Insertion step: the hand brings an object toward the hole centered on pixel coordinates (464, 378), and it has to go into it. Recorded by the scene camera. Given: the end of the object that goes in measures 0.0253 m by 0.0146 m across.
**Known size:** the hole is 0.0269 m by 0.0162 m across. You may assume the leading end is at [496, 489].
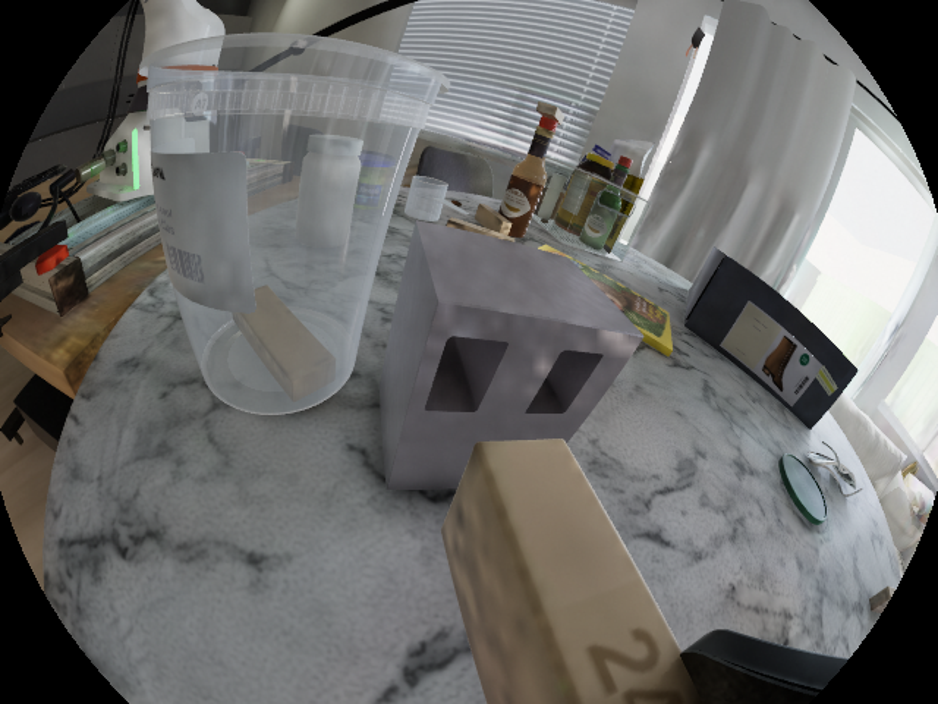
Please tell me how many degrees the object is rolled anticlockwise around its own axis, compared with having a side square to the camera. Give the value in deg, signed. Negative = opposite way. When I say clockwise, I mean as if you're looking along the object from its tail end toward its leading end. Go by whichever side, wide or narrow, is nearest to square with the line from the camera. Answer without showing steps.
-28
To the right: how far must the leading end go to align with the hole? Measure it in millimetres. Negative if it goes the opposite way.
0.3
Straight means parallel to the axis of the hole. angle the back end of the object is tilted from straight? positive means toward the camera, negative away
+7°
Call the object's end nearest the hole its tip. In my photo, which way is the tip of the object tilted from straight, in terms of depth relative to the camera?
Away from the camera
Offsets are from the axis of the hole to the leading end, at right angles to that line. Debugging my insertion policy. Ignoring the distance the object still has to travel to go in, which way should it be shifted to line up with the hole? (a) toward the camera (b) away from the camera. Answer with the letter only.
b
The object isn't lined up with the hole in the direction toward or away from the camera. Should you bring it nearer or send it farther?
Farther
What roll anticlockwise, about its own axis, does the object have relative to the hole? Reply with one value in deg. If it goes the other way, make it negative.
2
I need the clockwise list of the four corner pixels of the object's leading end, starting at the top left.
[474, 437], [564, 435], [510, 522], [439, 528]
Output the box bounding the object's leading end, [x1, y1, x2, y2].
[439, 435, 564, 528]
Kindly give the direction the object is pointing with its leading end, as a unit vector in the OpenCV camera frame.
[-0.23, -0.54, 0.81]
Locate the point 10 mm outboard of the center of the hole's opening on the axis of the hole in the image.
[472, 407]
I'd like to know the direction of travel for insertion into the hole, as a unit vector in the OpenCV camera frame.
[-0.22, -0.64, 0.74]
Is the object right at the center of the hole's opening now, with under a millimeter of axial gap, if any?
no
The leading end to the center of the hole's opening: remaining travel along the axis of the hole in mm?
39.0 mm
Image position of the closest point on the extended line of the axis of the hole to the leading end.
[506, 515]
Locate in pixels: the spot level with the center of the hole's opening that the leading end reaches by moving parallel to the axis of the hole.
[451, 340]
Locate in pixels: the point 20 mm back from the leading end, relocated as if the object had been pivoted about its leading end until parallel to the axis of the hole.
[532, 607]
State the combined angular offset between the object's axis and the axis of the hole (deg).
7 degrees
